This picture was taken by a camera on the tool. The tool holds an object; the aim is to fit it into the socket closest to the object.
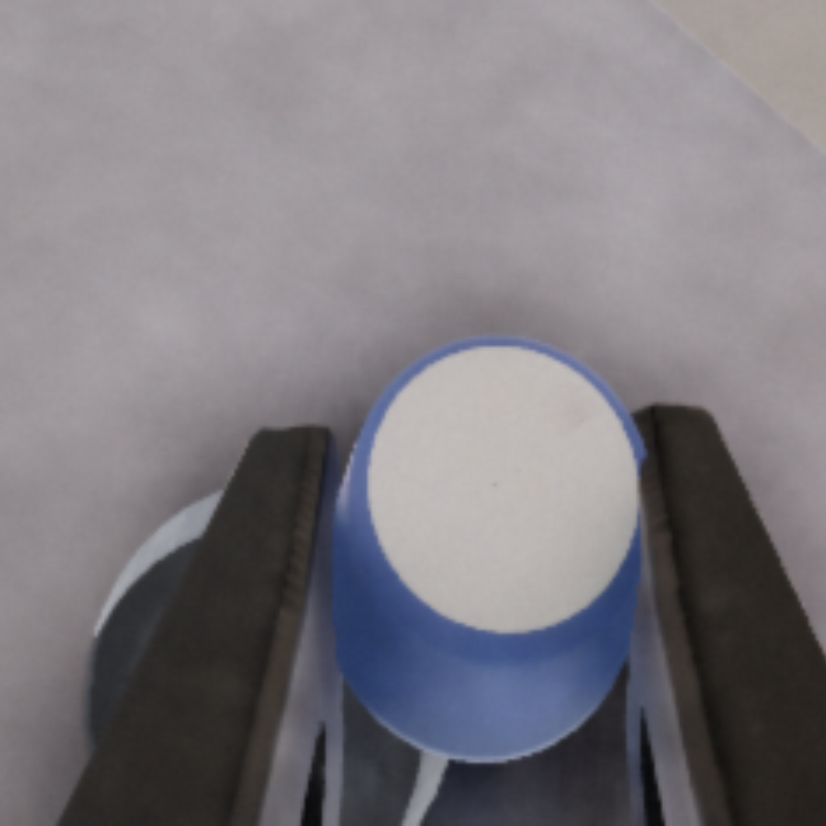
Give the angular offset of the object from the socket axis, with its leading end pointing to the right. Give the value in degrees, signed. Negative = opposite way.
10
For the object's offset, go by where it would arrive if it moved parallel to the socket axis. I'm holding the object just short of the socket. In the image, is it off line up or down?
up
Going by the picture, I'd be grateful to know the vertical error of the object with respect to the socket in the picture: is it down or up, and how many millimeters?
Up, 4.1 mm
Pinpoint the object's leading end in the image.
[479, 575]
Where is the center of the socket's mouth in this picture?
[277, 678]
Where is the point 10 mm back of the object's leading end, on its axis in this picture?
[494, 516]
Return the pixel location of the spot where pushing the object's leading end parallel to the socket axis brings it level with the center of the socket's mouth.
[443, 619]
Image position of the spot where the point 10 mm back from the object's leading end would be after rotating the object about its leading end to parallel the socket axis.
[524, 521]
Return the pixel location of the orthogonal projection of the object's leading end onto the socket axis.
[303, 637]
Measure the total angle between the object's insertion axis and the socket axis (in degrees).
10 degrees
